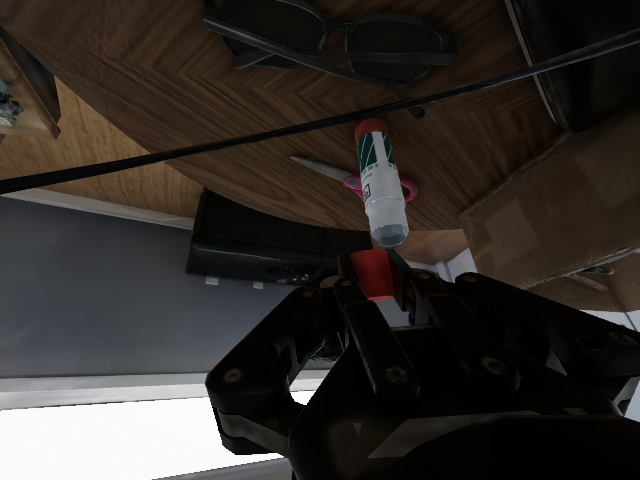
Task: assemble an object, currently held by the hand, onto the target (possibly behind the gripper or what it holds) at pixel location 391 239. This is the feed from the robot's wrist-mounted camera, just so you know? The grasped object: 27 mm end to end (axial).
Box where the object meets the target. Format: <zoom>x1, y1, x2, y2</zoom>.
<zoom>310, 160, 460, 310</zoom>
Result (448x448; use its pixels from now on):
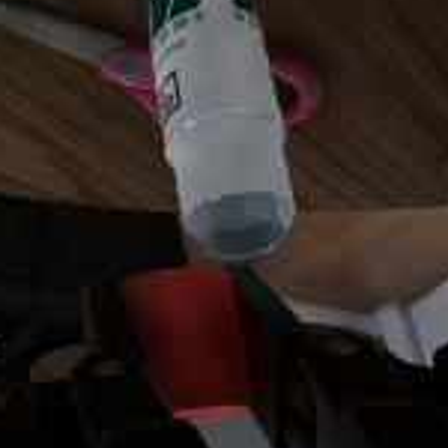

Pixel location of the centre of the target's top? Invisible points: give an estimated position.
[242, 238]

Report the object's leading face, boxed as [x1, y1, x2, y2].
[105, 266, 233, 306]

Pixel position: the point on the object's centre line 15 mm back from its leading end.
[180, 359]

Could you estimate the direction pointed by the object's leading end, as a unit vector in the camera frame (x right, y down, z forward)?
[-0.09, -0.93, 0.35]

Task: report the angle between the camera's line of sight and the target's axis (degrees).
62

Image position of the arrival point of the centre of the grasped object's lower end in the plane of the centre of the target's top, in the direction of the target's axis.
[163, 246]

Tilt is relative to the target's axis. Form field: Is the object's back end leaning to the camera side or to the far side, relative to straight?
The back end leans 9° to the far side.

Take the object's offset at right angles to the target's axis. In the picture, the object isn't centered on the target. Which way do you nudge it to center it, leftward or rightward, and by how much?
Rightward, 16 mm

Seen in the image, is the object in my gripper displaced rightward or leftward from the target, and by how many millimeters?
Leftward, 16 mm
